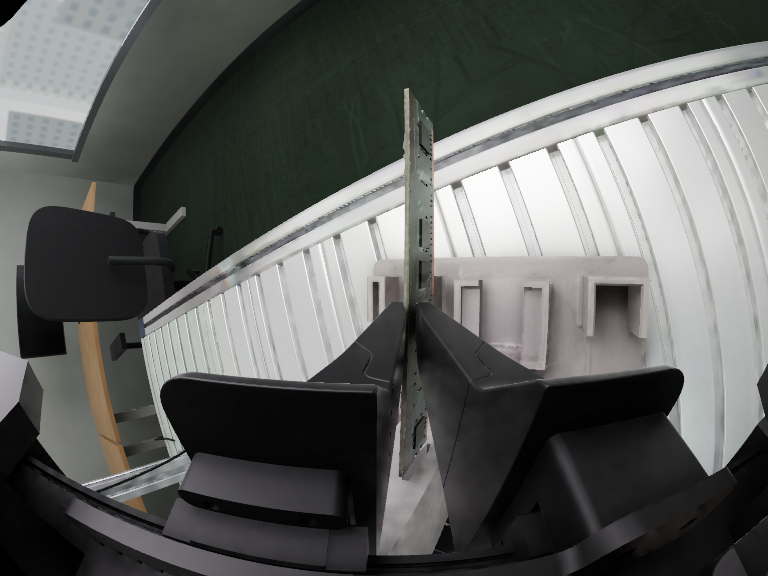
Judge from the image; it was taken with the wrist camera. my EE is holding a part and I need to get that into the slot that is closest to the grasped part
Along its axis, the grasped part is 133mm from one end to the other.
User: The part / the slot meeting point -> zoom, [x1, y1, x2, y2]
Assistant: [160, 130, 570, 540]
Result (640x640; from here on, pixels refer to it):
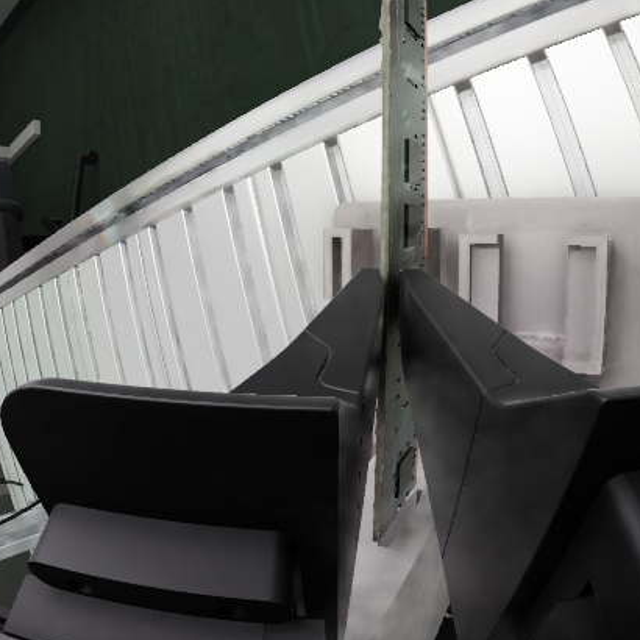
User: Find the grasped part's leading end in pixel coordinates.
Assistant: (396, 510)
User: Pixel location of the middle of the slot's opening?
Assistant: (402, 515)
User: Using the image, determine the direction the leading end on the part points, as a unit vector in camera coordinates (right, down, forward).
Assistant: [-0.01, 1.00, 0.05]
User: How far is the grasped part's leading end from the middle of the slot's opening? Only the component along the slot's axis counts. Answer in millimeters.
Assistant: 2.5 mm
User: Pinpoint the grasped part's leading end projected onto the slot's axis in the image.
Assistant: (403, 507)
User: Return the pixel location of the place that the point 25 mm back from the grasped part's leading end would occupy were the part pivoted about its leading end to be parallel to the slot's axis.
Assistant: (400, 420)
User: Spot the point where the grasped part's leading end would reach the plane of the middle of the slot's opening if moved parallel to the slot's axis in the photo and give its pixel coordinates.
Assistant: (396, 518)
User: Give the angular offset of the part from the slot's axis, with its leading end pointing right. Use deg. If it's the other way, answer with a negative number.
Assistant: -1
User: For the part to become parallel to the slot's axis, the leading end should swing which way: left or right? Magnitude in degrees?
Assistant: 1° right
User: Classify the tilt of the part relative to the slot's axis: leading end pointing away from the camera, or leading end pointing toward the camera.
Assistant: Away
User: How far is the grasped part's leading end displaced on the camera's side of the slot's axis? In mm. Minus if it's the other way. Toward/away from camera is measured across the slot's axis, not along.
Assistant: 1.6
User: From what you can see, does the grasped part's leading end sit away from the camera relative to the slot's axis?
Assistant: No
